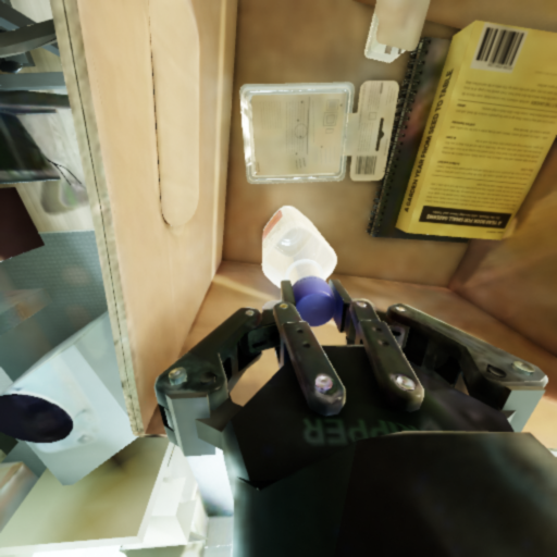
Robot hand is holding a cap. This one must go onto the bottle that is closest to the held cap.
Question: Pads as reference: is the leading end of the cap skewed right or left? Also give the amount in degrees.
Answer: 0°
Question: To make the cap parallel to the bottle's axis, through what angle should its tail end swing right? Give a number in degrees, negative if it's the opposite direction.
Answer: 1
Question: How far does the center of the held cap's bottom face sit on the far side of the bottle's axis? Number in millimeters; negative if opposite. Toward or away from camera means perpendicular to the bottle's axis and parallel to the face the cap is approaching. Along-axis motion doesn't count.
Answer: -3.0
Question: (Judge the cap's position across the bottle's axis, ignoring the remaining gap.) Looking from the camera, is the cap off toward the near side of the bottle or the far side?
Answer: Near side
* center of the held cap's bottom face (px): (309, 293)
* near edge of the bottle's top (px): (303, 275)
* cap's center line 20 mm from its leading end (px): (314, 308)
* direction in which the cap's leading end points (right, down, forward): [-0.03, -0.45, 0.89]
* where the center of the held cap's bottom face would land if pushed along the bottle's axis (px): (306, 284)
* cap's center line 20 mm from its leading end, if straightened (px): (315, 308)
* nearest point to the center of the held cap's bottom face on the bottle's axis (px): (311, 296)
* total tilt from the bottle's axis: 1°
